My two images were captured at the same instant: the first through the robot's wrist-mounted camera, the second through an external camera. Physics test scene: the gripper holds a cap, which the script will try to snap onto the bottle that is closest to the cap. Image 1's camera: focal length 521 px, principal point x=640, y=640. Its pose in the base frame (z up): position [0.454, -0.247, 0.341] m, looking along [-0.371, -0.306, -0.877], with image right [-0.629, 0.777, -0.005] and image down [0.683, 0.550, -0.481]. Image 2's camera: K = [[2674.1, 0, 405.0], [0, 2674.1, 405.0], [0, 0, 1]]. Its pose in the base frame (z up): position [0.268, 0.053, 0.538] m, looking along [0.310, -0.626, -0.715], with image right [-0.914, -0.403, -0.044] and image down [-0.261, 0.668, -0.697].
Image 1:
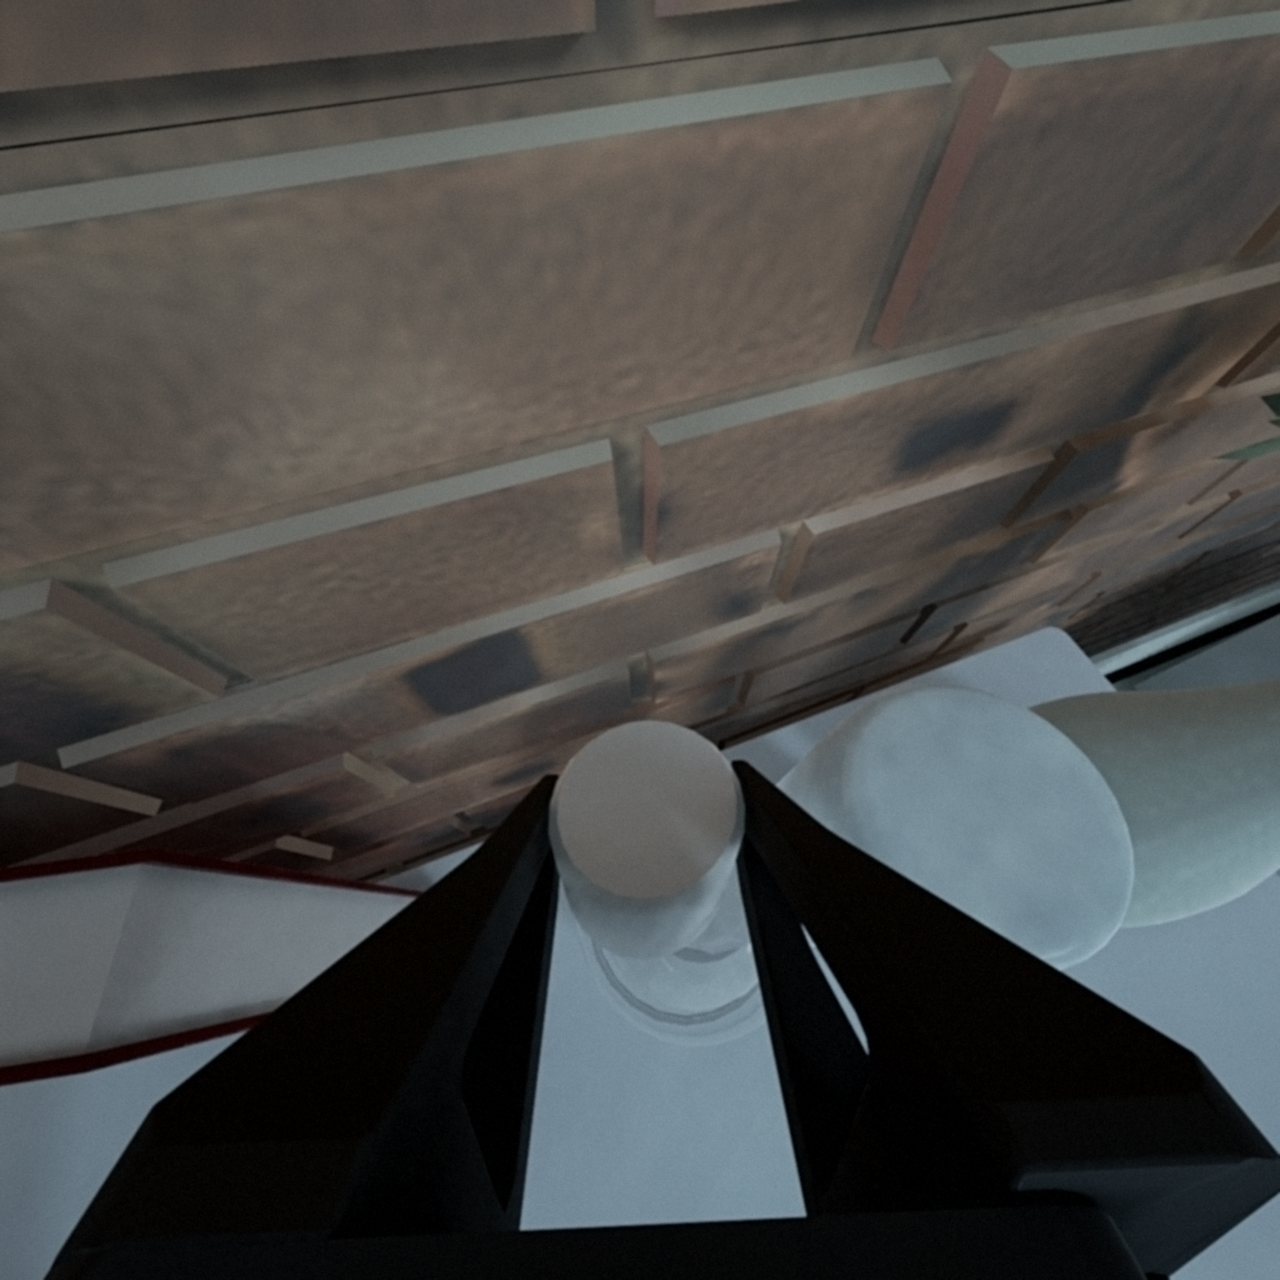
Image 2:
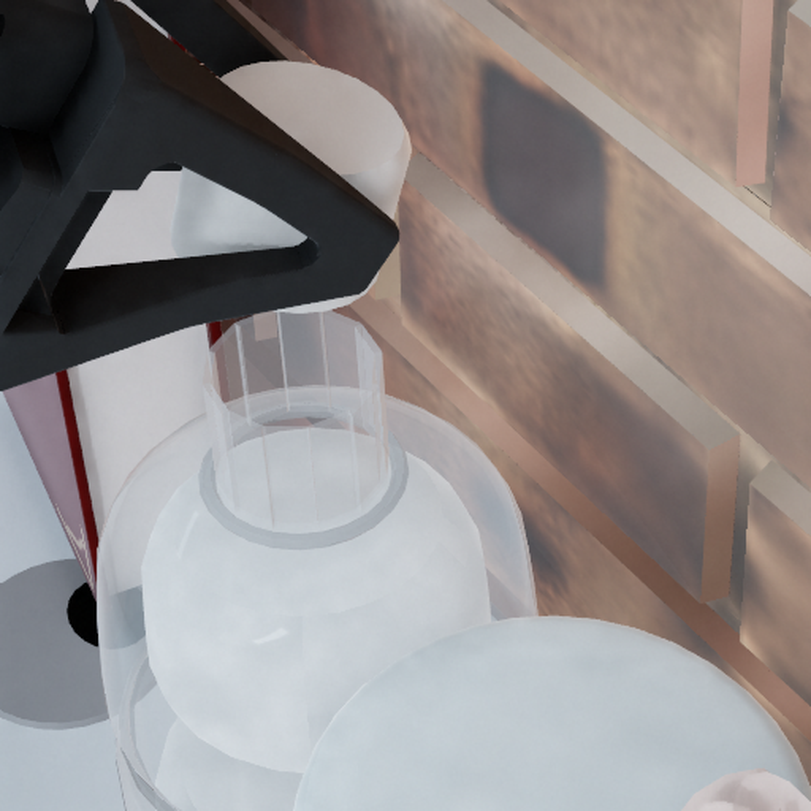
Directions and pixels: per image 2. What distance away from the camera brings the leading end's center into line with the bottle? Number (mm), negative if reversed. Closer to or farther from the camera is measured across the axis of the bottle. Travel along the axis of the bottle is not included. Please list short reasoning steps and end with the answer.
Leading end at x=275, y=246, bottle at x=292, y=367
Gap along the axis ≈ 14.7 mm
Pushed straight on, it lands at x=282, y=306
Its miss has a component of 61.7 px away from the camera
Scale that way ≈ 3.86 px/mm
Offset = 61.7 / 3.86 = 16.0 mm
Final answer: -16.0

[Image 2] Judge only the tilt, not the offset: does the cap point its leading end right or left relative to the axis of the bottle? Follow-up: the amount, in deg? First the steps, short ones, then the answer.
Leading end at x=275, y=246
20 mm back along its center line: x=295, y=158
If it were straight, that would be at x=266, y=161
The difference has a component of 28.5 px right
At about 5.78 px/mm, that's 28.5 / 5.78 = 4.9 mm
Its rear end leans asin(4.9 / 20) = 14° that way, so its leading end points left
Final answer: left, 14 degrees

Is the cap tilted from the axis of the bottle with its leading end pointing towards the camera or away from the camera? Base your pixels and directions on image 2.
towards

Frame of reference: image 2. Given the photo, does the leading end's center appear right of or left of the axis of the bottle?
left
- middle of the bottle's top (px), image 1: x=711, y=876
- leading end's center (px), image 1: x=646, y=861
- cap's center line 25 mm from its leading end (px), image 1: x=646, y=810
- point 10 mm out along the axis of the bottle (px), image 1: x=716, y=872
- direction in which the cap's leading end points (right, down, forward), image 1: [0.00, 0.68, 0.73]
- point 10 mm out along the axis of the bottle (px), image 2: x=288, y=327
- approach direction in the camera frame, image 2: [0.04, 0.70, 0.72]
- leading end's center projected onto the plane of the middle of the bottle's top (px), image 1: x=645, y=867
